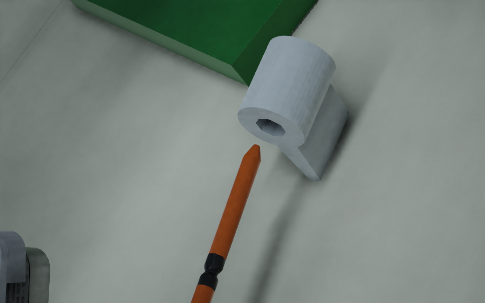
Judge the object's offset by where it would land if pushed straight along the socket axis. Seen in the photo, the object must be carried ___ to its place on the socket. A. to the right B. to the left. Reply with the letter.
A

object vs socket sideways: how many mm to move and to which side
2.1 mm, right

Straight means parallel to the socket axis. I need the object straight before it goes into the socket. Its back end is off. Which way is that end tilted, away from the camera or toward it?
Toward the camera.

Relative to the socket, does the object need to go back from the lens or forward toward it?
Back from the lens, 3.0 mm.

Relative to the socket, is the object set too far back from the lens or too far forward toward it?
Too far forward toward the lens, 3.0 mm.

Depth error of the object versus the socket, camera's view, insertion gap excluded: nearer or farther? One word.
nearer

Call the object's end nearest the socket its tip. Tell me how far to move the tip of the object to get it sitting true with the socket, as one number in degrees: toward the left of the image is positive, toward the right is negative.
-4°

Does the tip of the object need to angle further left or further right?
Further right
